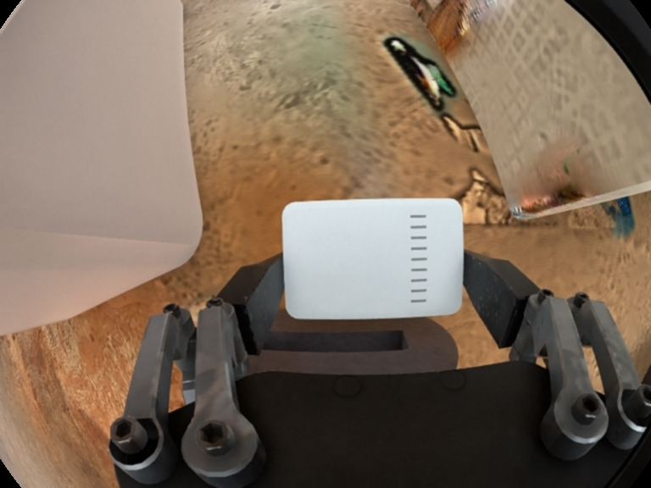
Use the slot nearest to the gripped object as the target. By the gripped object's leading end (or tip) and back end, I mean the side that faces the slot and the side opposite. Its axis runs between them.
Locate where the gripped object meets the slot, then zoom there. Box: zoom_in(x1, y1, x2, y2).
zoom_in(150, 70, 540, 460)
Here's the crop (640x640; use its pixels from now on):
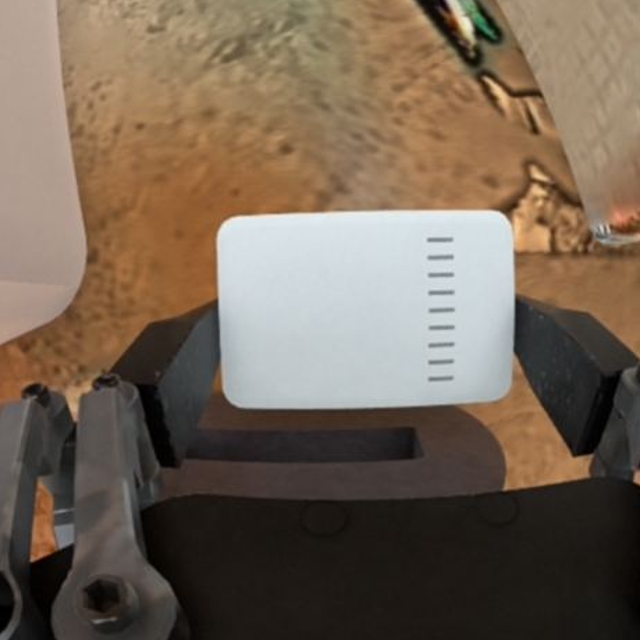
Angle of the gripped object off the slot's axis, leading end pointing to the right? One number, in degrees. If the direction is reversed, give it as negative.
-1
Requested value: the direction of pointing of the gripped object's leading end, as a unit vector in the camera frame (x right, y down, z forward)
[0.03, 1.00, 0.03]
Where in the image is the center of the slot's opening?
[291, 445]
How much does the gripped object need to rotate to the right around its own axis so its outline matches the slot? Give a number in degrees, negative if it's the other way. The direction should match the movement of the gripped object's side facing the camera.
-1
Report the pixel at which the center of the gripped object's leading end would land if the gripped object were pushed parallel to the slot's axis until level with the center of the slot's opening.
[368, 454]
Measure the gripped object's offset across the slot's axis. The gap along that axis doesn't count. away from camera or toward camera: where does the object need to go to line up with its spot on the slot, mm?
away from camera, 8 mm
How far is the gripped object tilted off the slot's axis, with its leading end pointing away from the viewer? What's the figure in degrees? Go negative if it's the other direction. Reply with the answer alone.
-4
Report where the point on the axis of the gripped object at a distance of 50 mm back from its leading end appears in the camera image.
[365, 222]
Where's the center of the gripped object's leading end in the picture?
[368, 398]
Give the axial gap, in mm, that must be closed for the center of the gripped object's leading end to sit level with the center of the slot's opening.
18 mm
